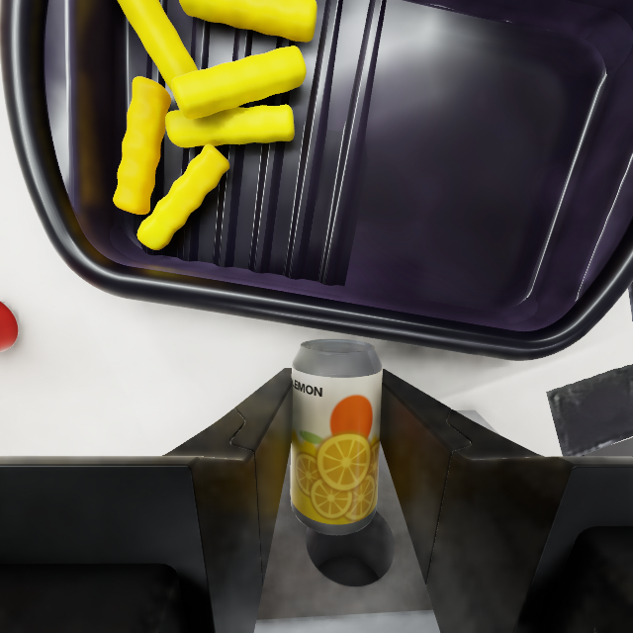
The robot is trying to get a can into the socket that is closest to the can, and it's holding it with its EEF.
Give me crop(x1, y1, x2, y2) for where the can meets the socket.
crop(130, 210, 520, 600)
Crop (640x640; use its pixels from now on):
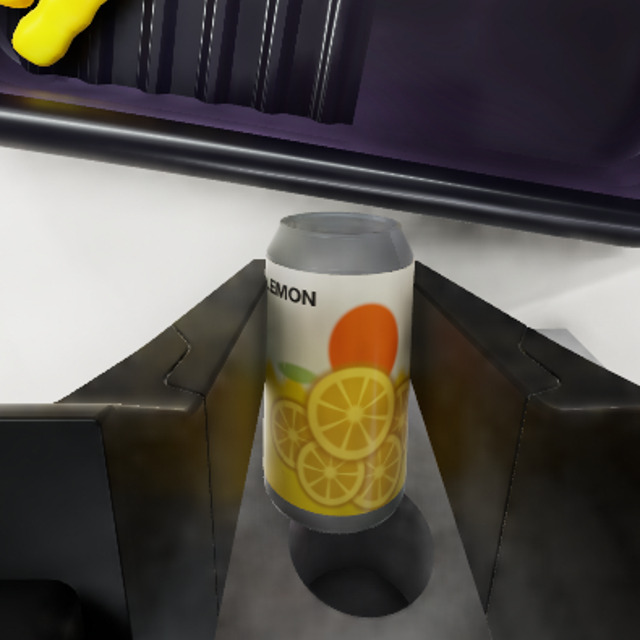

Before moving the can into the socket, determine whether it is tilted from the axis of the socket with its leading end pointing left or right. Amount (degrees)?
right, 1 deg

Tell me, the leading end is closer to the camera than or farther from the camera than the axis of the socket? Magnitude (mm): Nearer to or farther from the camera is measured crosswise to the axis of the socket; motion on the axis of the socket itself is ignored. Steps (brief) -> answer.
Leading end at (333, 480), socket at (360, 536)
Gap along the axis ≈ 11.1 mm
Pushed straight in, it lands at (332, 523)
Its miss has a component of 9.6 px farther from the camera
Scale that way ≈ 4.6 px/mm
Offset = 9.6 / 4.6 = 2.1 mm
=> farther, 2.1 mm

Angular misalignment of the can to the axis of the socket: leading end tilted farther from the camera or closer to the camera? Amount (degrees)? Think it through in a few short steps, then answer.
Leading end at (333, 480)
50 mm back along its center line: (339, 235)
If it were straight, that would be at (339, 249)
The difference has a component of 18.3 px farther from the camera
At about 2.11 px/mm, that's 18.3 / 2.11 = 8.7 mm
Its rear end leans asin(8.7 / 50) = 10° that way, so its leading end points closer to the camera
=> closer, 10 deg

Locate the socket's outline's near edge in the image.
(359, 617)

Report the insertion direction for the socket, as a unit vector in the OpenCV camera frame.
[-0.01, 0.97, 0.26]

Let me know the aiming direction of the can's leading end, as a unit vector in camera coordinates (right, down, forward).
[-0.02, 1.00, 0.09]

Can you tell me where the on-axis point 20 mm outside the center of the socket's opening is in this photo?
(364, 454)

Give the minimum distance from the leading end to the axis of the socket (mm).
6.1 mm
